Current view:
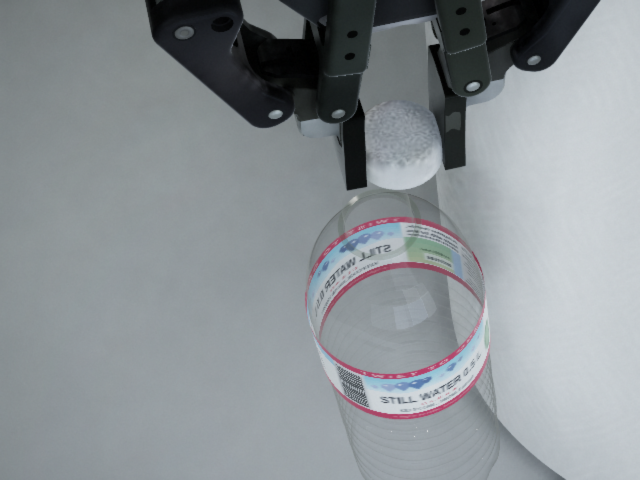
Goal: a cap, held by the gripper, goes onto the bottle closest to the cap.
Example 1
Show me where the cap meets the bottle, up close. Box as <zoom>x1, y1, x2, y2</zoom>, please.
<zoom>320, 60, 510, 250</zoom>
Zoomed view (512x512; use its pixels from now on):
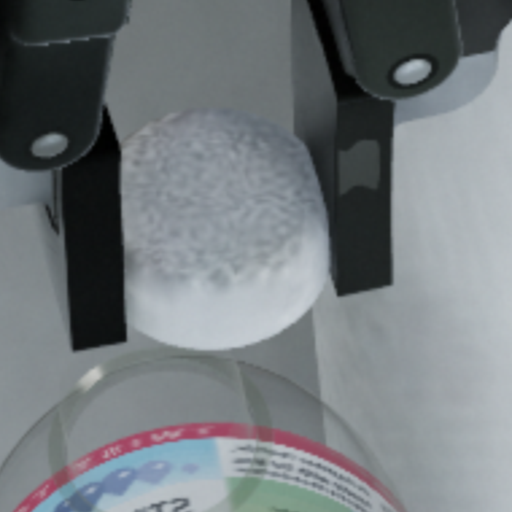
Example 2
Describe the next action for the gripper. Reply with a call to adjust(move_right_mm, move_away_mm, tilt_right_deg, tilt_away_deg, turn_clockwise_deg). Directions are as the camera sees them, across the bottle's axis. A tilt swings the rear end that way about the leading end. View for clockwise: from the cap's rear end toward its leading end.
adjust(-10.4, -8.1, -5, 0, 0)
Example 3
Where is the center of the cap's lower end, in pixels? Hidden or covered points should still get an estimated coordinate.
(211, 254)
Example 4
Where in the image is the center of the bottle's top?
(150, 394)
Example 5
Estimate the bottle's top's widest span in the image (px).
186
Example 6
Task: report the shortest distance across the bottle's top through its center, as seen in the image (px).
153
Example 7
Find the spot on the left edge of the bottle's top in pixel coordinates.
(58, 412)
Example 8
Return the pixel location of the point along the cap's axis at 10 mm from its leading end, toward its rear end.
(210, 203)
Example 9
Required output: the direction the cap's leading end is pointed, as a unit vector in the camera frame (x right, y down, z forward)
[0.06, 0.55, 0.84]
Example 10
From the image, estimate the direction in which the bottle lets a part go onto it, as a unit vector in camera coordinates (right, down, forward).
[0.15, 0.52, 0.84]
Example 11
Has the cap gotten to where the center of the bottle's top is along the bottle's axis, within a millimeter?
No
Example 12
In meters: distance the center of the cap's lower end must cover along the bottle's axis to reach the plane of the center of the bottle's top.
0.015 m
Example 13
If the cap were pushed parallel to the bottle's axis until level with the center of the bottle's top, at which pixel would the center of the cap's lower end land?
(224, 322)
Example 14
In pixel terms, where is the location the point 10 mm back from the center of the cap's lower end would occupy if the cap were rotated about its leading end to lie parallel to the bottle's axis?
(202, 205)
